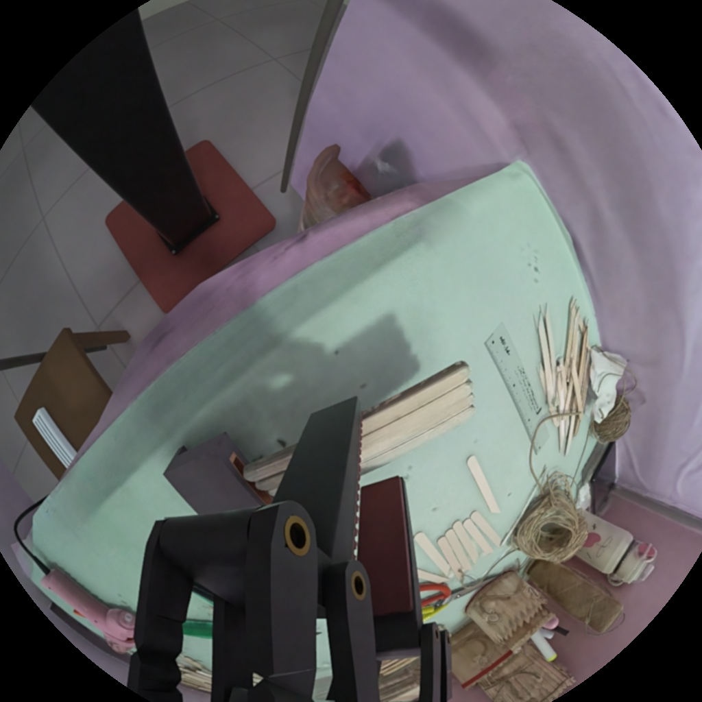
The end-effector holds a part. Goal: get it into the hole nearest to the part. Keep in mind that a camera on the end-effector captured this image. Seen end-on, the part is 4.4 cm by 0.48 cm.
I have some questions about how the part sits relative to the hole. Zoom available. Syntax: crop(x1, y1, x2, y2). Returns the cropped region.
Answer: crop(160, 290, 550, 680)
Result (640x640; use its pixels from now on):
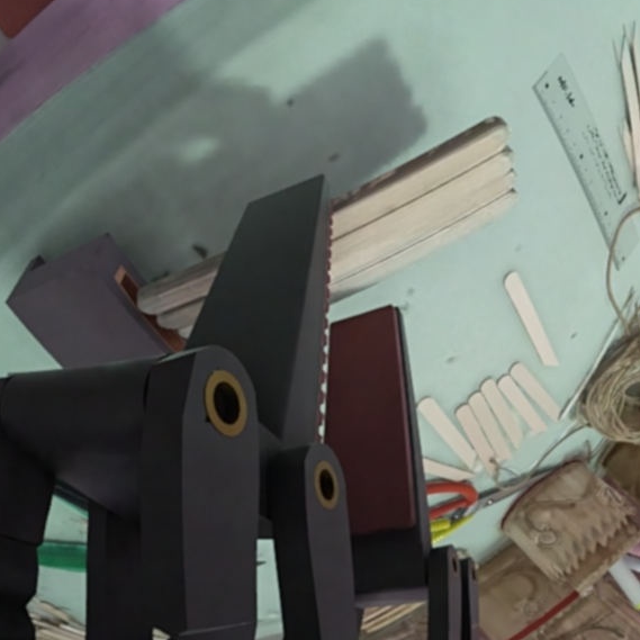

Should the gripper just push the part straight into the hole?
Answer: Not yet. Twist the part 24° clockwise, as seen from its tail end. Then guide it straight in.

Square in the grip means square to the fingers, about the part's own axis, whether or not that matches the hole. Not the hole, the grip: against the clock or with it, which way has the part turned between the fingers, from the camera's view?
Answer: against

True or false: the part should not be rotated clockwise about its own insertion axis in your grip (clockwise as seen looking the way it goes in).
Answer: False

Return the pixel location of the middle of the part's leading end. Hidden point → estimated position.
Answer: [174, 328]

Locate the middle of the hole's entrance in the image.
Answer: [167, 332]

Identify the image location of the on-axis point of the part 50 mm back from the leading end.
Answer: [315, 269]

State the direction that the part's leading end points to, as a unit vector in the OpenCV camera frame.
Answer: [-0.89, 0.46, 0.04]

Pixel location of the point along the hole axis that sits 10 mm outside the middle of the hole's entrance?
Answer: [192, 323]

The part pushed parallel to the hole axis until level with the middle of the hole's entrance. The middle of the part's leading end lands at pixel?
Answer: [167, 331]
